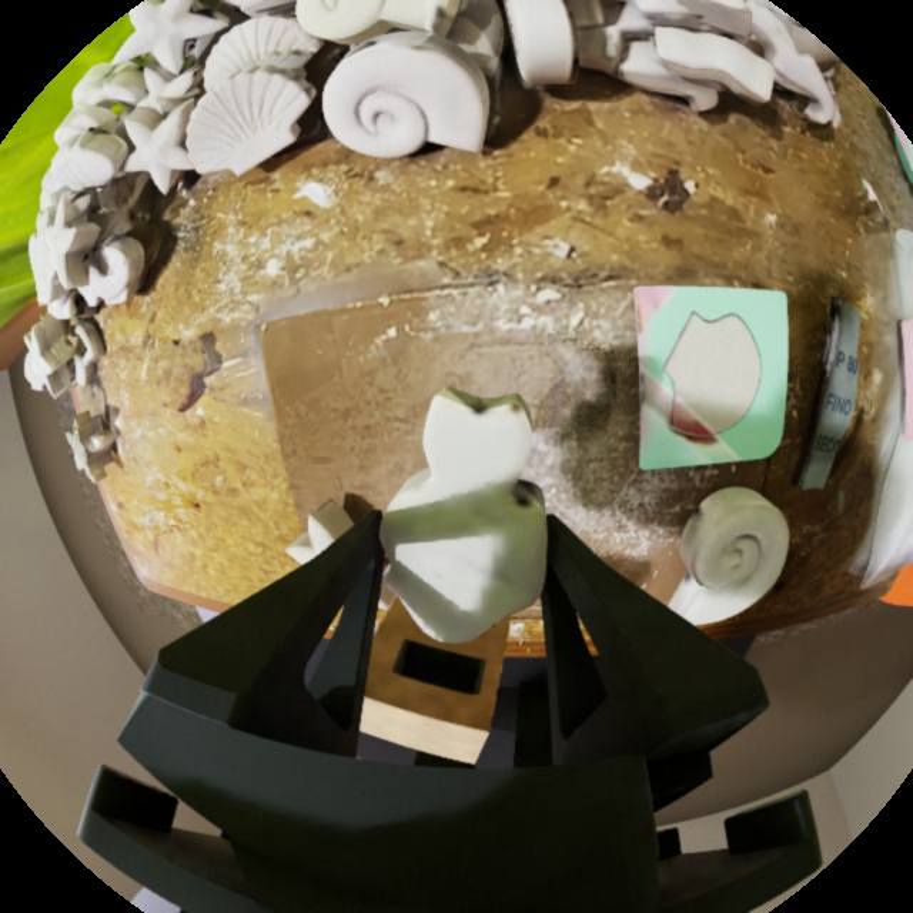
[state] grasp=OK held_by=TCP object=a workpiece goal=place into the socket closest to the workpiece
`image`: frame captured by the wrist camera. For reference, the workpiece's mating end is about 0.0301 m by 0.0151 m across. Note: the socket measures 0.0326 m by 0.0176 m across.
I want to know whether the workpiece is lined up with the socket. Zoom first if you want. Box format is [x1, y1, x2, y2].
[270, 310, 680, 720]
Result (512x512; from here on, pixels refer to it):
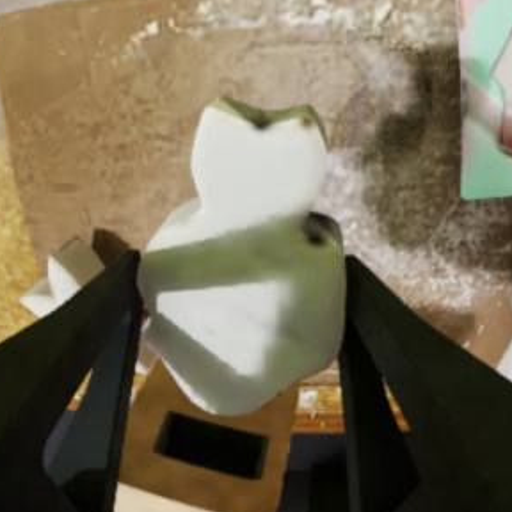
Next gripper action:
Move the workpiece 1.6 mm farther from the camera. Then guide it straight in.
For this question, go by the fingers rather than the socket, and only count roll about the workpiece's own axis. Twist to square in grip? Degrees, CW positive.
-11°
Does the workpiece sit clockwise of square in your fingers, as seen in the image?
Yes
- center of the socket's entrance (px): (211, 445)
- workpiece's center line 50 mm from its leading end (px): (247, 245)
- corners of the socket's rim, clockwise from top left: (171, 412), (266, 437), (256, 479), (153, 451)
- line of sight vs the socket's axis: 36 degrees
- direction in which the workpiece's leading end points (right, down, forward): [-0.14, 0.91, 0.38]
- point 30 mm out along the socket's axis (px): (222, 383)
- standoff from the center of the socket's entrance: 26.1 mm
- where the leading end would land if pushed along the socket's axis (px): (210, 449)
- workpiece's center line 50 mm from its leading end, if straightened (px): (245, 244)
